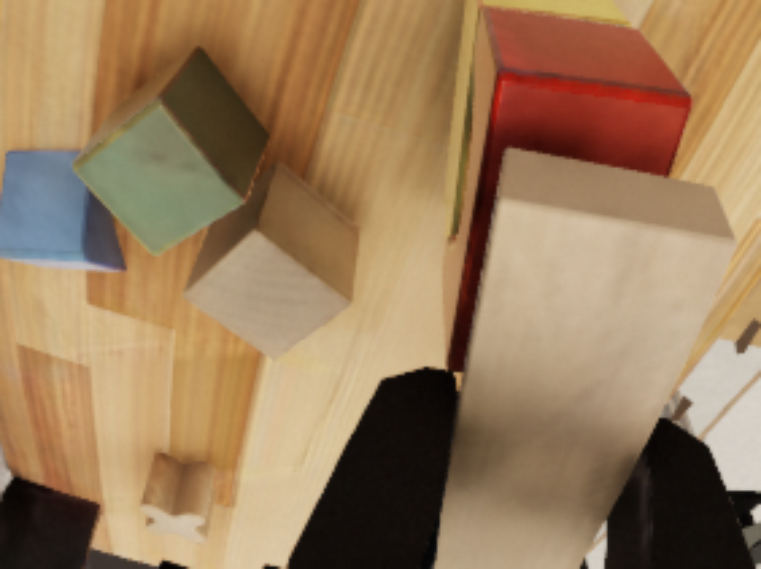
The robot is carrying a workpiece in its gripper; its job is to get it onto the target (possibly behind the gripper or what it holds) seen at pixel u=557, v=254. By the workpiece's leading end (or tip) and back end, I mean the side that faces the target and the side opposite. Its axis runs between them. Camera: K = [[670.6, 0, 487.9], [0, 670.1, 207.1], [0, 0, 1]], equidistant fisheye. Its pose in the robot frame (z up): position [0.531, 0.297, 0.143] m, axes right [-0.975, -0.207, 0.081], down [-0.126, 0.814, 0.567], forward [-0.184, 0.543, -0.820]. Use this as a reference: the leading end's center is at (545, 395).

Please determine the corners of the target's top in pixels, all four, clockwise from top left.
(497, 70), (699, 97), (597, 380), (444, 375)
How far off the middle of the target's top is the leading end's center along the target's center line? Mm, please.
11.5 mm
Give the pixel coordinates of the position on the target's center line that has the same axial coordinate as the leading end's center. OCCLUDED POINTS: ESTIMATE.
(570, 302)
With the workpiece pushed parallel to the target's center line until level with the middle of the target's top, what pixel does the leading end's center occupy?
(536, 347)
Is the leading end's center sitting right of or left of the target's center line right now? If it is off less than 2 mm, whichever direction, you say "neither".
left
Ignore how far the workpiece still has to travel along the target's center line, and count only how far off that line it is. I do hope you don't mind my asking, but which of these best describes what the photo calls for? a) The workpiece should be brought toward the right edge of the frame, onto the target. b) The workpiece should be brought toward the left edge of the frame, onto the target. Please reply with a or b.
a
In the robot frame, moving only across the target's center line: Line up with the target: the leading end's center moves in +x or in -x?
+x
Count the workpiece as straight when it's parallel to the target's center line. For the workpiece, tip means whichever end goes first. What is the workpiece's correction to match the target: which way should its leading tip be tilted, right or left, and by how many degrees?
Left, 9 degrees
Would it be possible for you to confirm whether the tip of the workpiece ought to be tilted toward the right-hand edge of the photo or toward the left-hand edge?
It ought to be tilted toward the left-hand edge.
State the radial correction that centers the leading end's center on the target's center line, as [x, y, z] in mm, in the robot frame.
[2.0, -21.5, 0.0]
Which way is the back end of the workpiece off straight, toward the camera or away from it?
Toward the camera, by 6°.
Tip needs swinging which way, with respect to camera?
Toward the camera.
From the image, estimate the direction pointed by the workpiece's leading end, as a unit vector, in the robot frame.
[-0.18, 0.03, -0.98]
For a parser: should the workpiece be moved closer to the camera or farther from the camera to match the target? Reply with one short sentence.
It should be moved closer to the camera.
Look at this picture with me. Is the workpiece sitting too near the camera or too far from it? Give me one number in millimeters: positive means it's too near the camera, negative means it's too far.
-20.5 mm
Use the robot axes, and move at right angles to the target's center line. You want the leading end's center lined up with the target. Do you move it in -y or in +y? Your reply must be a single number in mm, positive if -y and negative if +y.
21.5
